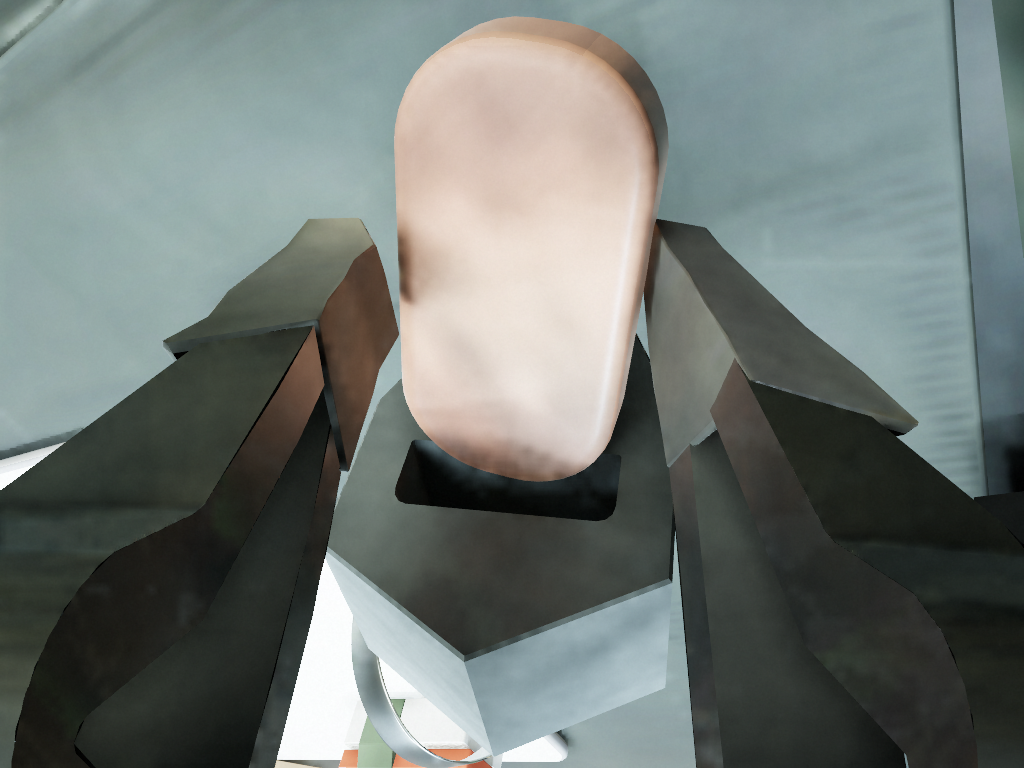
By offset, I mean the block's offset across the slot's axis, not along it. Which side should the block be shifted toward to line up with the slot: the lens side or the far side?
the lens side
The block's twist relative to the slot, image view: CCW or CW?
CW
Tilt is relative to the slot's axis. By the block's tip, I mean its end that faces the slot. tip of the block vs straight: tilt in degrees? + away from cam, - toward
-6°
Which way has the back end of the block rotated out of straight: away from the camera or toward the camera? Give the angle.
Away from the camera, 6°
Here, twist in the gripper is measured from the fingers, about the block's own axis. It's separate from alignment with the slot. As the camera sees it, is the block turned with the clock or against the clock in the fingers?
with
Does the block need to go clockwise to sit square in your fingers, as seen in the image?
No
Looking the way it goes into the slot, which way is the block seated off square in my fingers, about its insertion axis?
Clockwise
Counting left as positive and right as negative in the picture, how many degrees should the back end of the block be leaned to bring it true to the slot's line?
10°
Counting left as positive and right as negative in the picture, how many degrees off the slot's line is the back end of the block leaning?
-10°
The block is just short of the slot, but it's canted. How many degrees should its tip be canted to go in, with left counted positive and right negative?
-10°
